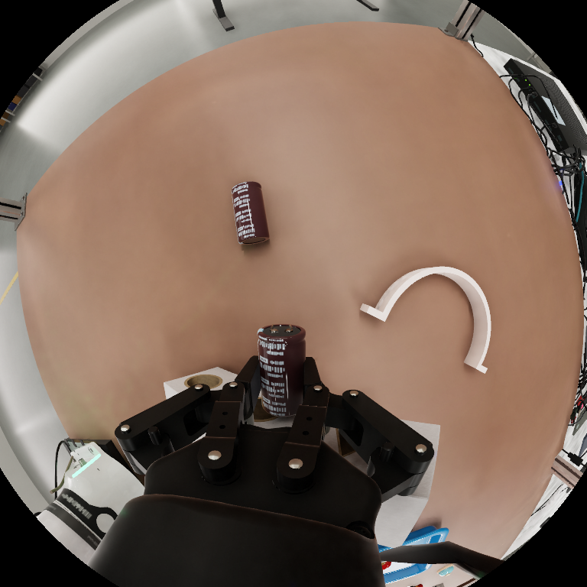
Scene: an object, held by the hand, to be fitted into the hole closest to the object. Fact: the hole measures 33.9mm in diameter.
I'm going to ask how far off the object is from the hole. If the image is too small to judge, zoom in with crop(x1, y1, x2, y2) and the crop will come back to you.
crop(200, 290, 380, 470)
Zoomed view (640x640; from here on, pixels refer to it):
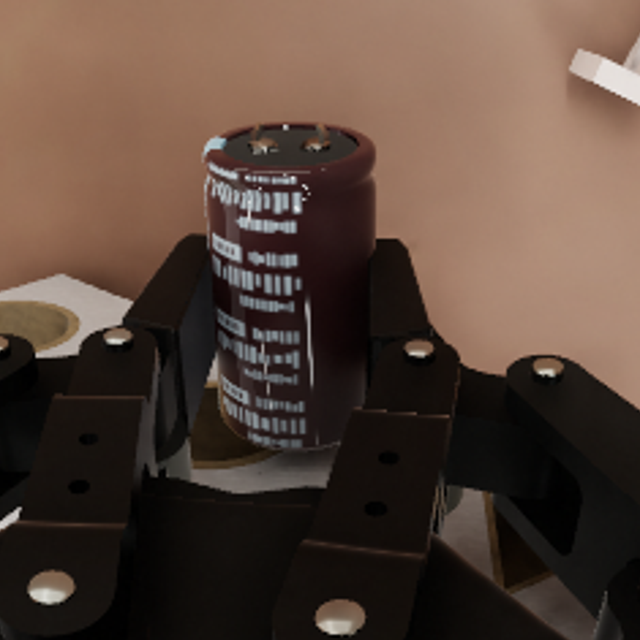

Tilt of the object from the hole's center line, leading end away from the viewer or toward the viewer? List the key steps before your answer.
If it were straight, the object would be seen about 60° from end-on
It's seen about 54° from end-on
Its back end leans 60 - 54 = 6° toward the viewer, so its leading end points away from the viewer
Final answer: Away

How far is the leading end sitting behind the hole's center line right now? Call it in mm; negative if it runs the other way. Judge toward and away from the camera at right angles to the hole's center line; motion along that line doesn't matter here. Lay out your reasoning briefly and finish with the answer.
Leading end at (296, 408), hole at (212, 421)
Gap along the axis ≈ 6.5 mm
Pushed straight in, it lands at (297, 433)
Its miss has a component of 13.7 px toward the viewer
Scale that way ≈ 2.25 px/mm
Offset = 13.7 / 2.25 = 6.1 mm
Final answer: -6.1

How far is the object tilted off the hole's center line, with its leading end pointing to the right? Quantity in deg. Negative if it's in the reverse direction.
1

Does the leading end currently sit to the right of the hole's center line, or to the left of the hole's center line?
Right

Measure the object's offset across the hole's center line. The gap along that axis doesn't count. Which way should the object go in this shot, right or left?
It should go left.
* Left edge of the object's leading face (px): (220, 410)
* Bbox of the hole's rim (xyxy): [136, 386, 288, 461]
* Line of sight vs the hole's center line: 60 deg
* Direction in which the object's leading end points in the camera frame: [0.01, 0.99, 0.15]
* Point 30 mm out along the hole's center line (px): (205, 301)
